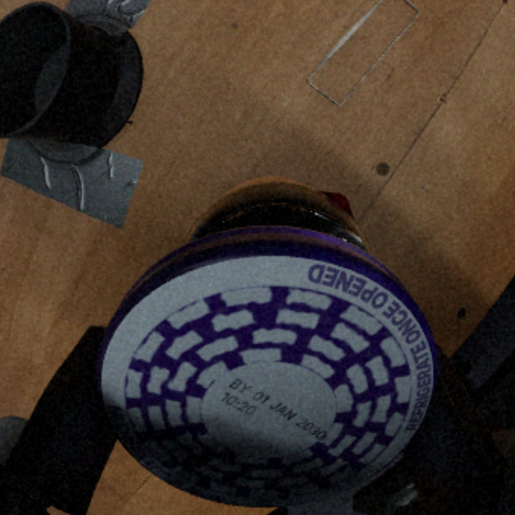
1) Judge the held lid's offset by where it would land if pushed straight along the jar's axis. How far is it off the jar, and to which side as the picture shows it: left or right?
3.4 mm to the left

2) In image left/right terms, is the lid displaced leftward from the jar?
Yes

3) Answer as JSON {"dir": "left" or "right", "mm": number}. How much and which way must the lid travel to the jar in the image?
{"dir": "right", "mm": 3.4}

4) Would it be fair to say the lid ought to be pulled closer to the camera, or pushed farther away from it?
pulled

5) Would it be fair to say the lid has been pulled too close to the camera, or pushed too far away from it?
pushed
